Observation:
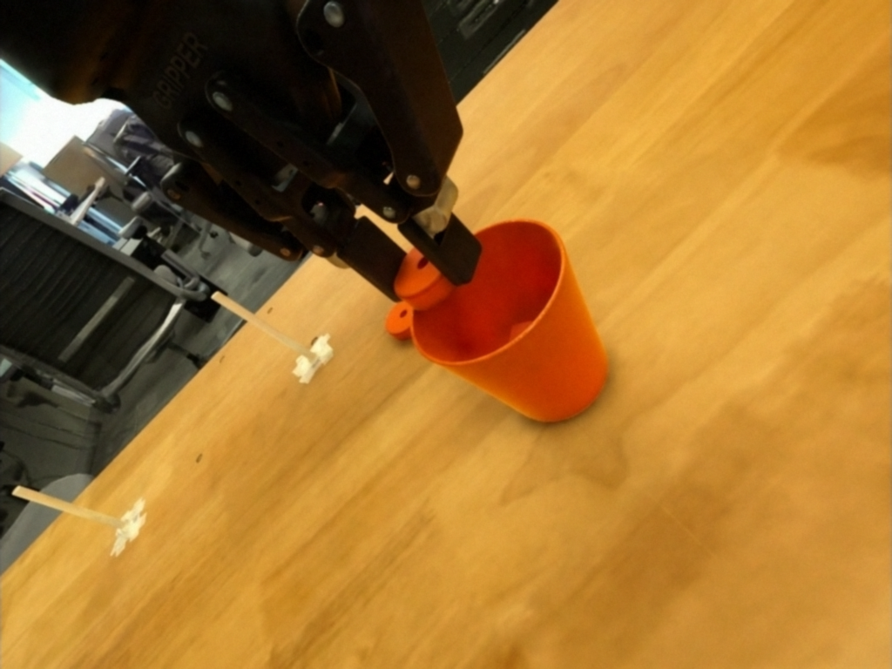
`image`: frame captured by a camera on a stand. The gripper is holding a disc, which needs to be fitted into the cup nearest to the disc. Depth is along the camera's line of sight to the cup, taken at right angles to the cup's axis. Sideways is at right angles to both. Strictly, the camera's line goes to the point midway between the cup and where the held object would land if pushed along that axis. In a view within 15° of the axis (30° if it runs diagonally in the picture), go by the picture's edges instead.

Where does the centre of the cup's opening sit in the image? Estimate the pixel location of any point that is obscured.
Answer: (480, 287)
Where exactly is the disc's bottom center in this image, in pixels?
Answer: (438, 276)
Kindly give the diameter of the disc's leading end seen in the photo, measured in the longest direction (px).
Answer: 83
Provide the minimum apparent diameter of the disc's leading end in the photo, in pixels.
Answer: 41
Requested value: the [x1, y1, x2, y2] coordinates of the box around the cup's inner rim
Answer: [412, 221, 560, 360]
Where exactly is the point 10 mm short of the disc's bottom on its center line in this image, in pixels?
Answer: (423, 262)
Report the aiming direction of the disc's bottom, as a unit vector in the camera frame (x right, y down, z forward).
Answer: [0.64, 0.51, 0.58]
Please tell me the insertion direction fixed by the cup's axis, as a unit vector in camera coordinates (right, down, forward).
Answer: [0.57, 0.53, 0.64]
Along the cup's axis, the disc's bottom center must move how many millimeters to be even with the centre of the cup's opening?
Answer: 12 mm
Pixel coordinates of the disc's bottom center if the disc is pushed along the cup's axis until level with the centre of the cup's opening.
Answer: (453, 291)
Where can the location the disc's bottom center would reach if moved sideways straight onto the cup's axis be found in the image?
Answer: (466, 270)
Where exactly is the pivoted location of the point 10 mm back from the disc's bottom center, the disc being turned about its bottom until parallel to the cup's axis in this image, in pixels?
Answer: (425, 261)
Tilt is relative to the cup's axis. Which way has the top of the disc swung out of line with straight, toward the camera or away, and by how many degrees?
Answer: Away from the camera, 4°
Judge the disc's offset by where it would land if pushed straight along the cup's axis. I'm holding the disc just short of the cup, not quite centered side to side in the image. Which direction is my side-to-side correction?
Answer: Rightward.
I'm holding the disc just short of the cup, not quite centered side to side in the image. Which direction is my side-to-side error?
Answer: Leftward.
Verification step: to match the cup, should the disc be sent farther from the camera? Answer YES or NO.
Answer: NO
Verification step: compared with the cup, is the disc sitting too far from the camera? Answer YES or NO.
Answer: YES
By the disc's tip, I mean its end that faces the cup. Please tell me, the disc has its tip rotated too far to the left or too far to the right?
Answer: Too far to the right.
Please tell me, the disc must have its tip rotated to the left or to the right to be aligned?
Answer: To the left.
